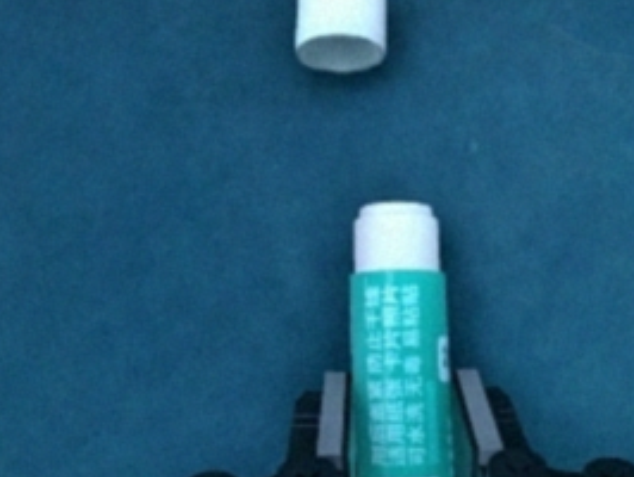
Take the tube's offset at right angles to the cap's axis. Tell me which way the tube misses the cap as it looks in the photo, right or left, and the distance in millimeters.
Right, 15 millimeters
